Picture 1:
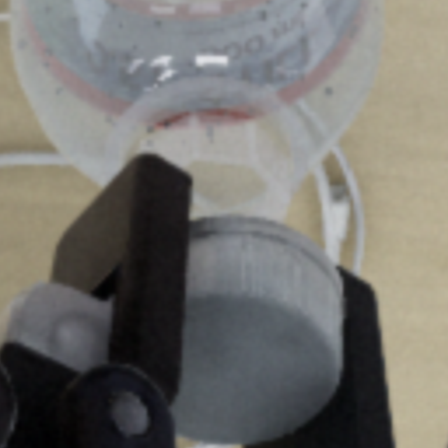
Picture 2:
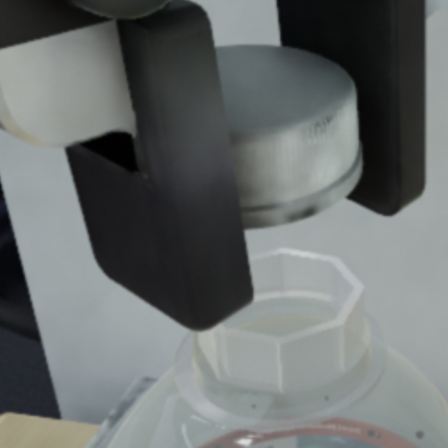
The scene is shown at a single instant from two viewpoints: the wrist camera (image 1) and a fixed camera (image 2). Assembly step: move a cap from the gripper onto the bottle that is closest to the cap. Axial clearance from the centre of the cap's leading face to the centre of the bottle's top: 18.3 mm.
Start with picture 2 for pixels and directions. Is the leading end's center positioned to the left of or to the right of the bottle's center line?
Left
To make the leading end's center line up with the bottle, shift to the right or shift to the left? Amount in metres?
Right, 0.0026 m
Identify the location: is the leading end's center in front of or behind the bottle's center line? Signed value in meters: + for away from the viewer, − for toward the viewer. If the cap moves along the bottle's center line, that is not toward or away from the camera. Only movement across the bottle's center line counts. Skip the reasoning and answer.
0.0029
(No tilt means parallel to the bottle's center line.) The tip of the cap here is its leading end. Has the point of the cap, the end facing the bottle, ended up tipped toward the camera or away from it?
Away from it
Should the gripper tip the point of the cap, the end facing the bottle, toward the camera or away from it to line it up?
Toward the camera
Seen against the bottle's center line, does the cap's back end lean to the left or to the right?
Left
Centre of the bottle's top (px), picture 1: (209, 213)
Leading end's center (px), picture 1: (232, 296)
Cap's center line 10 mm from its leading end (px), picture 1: (229, 359)
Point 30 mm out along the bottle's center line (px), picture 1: (219, 391)
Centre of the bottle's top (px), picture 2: (280, 291)
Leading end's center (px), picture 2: (253, 168)
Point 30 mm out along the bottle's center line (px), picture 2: (269, 91)
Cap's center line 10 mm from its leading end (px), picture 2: (245, 99)
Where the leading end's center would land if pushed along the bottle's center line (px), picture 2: (261, 281)
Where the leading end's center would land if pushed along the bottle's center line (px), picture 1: (225, 196)
